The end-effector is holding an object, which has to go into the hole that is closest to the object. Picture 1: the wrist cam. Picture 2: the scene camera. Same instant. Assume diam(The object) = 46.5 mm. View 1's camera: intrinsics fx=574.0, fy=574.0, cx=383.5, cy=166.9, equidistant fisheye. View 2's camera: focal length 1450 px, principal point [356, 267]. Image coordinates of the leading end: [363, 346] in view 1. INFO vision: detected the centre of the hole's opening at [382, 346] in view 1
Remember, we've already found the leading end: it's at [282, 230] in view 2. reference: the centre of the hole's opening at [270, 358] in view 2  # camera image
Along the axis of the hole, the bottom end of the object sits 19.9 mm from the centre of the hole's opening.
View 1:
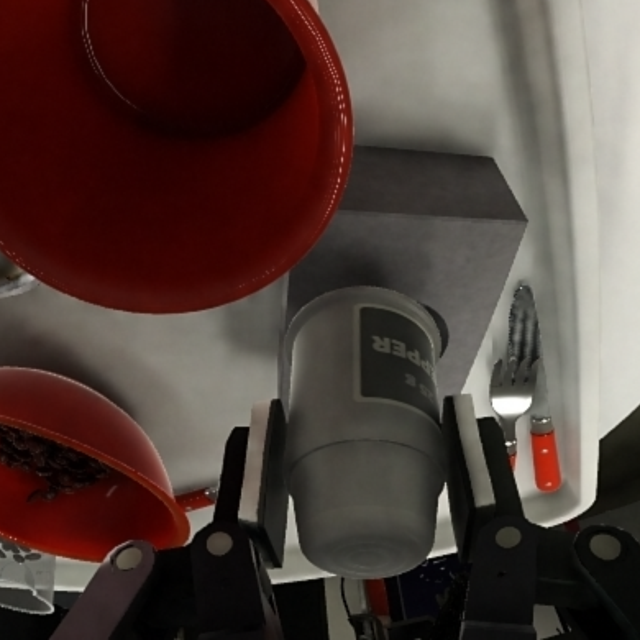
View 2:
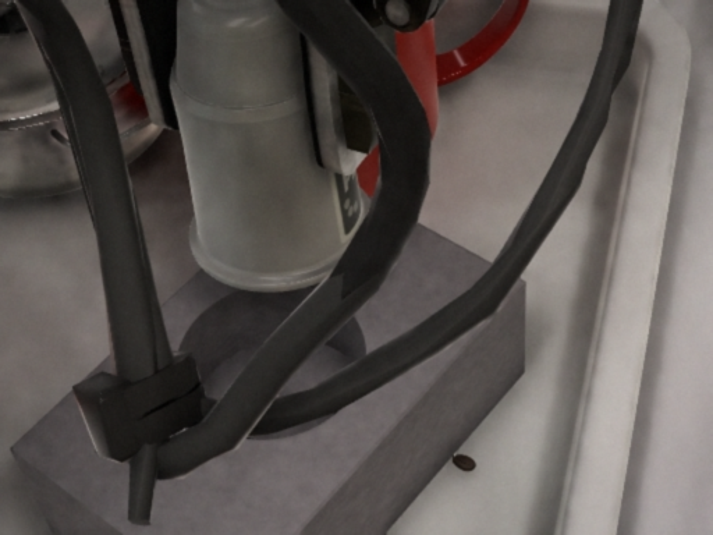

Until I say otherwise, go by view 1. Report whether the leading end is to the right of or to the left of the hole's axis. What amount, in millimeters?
Left, 6.1 mm
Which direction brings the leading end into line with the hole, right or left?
Right
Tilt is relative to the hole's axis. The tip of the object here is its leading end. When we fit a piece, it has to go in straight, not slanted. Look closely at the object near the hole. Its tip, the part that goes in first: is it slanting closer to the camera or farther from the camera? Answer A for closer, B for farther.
B
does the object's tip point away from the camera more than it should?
yes
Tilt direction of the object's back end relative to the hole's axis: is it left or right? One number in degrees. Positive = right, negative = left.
-4
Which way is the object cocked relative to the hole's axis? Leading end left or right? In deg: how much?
Right, 4°
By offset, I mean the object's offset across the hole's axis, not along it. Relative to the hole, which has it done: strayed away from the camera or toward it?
toward
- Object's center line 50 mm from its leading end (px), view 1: [365, 482]
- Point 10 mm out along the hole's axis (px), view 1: [385, 367]
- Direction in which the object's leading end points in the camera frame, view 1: [-0.04, -0.41, 0.91]
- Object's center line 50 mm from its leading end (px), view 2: [253, 65]
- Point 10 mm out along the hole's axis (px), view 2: [265, 334]
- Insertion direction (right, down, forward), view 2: [0.08, 0.63, 0.77]
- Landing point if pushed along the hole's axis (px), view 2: [291, 280]
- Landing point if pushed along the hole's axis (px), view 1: [357, 300]
